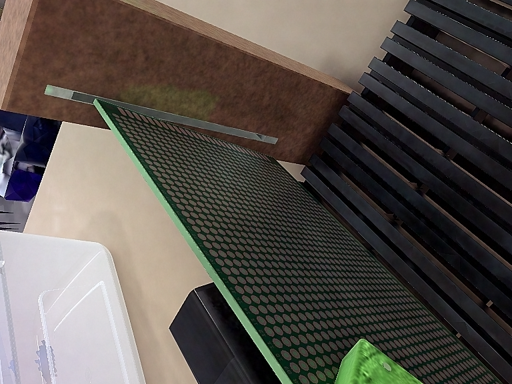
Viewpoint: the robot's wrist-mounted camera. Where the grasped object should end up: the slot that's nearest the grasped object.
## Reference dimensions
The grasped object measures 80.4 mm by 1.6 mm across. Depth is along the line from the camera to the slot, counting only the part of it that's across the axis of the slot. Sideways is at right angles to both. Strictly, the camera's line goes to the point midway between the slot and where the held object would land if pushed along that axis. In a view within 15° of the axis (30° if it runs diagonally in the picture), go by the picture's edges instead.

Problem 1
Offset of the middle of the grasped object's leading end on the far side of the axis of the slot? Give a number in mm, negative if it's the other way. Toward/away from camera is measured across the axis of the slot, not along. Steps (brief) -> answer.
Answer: Leading end at (200, 135), slot at (185, 120)
Gap along the axis ≈ 8.6 mm
Pushed straight in, it lands at (189, 122)
Its miss has a component of 3.3 px further from the camera
Scale that way ≈ 2.14 px/mm
Offset = 3.3 / 2.14 = 1.5 mm
So: 1.5
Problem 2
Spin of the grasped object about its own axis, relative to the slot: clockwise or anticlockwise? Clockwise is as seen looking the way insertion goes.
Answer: Clockwise
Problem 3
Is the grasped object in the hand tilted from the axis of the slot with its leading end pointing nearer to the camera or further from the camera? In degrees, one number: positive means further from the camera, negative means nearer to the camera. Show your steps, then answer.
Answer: Leading end at (200, 135)
50 mm back along its center line: (282, 228)
If it were straight, that would be at (280, 230)
The difference has a component of 0.4 px nearer to the camera
At about 1.8 px/mm, that's 0.4 / 1.8 = 0.2 mm
Its rear end leans asin(0.2 / 50) = 0° that way
So: 0
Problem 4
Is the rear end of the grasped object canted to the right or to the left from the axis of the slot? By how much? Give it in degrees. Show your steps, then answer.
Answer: Leading end at (200, 135)
50 mm back along its center line: (282, 228)
If it were straight, that would be at (280, 230)
The difference has a component of 2.6 px to the right
At about 3.54 px/mm, that's 2.6 / 3.54 = 0.7 mm
Its rear end leans asin(0.7 / 50) = 1° that way, so its leading end points to the left
So: Right, 1°
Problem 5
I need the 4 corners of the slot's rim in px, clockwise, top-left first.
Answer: (73, 91), (266, 136), (263, 141), (71, 99)
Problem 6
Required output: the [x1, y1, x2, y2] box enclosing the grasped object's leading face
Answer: [92, 97, 273, 160]
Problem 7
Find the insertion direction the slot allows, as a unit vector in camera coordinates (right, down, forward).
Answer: [-0.53, -0.61, 0.59]
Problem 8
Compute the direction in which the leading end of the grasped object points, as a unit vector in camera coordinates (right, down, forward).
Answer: [-0.54, -0.60, 0.59]
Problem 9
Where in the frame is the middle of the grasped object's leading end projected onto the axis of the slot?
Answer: (196, 133)
